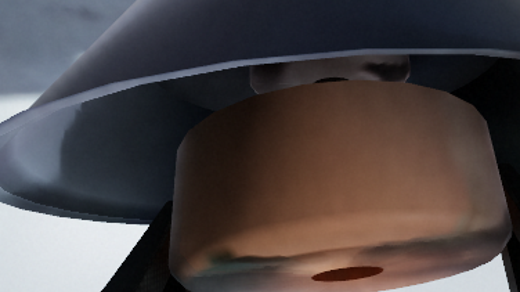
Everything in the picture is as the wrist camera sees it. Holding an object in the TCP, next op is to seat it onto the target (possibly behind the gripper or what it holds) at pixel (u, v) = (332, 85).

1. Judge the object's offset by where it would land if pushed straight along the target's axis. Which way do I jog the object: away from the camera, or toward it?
away

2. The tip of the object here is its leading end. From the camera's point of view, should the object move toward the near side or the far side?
Toward the far side.

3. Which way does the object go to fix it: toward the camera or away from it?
Away from the camera, 6.8 mm.

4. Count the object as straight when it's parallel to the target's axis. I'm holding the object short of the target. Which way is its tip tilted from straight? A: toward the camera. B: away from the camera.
B
